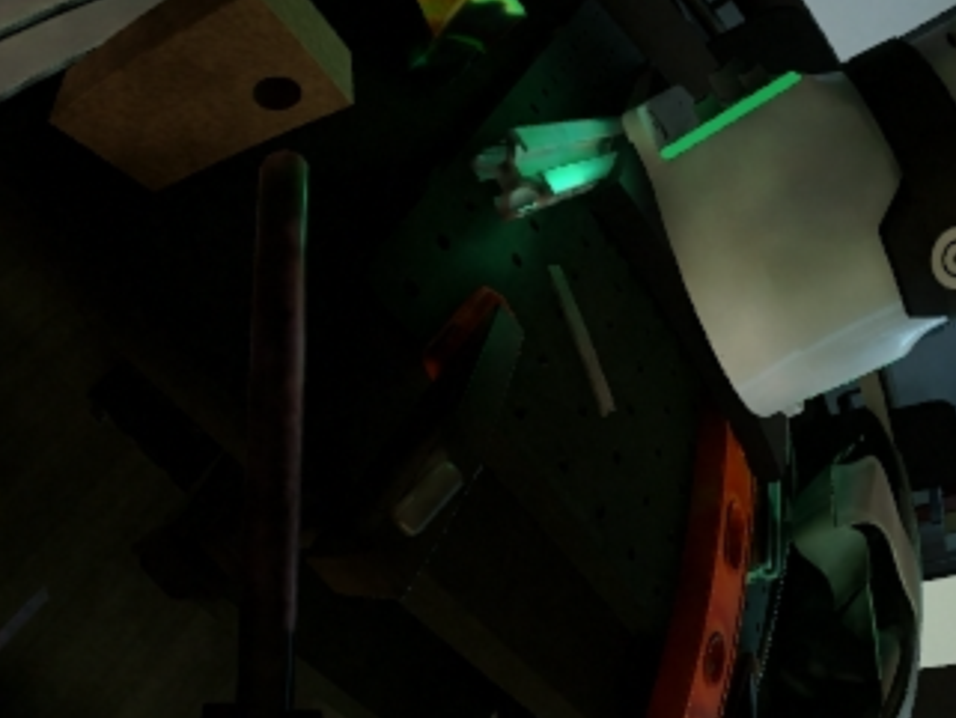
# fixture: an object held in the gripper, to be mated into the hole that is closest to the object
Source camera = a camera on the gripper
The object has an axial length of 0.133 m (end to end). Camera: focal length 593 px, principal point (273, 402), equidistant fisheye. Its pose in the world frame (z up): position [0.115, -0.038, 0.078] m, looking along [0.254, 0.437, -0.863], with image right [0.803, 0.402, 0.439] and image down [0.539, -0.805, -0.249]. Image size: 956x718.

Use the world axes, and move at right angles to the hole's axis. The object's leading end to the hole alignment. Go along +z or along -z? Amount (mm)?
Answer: -z, 3.9 mm

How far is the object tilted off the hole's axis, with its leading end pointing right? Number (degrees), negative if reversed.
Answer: -0.5

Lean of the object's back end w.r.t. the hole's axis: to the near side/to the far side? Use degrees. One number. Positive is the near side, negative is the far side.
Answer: -6.0

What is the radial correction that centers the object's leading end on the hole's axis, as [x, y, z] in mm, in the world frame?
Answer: [-0.6, -0.3, -3.9]

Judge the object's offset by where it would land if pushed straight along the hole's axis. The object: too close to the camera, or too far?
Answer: Too close

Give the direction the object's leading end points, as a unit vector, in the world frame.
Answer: [-0.45, 0.89, 0.09]

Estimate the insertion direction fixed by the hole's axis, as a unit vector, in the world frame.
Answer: [-0.40, 0.92, 0.00]

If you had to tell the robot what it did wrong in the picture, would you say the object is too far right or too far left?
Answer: I'd say it's too far right.

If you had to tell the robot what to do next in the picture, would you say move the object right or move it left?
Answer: I'd say move it left.

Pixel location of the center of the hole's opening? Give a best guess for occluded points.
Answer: (277, 93)

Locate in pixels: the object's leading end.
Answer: (284, 160)

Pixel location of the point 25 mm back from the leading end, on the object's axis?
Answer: (280, 281)

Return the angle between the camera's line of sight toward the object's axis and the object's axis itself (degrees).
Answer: 55.4°

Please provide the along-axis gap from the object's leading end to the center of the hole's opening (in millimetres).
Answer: 22.0 mm

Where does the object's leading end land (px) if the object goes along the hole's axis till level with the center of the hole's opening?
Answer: (288, 83)
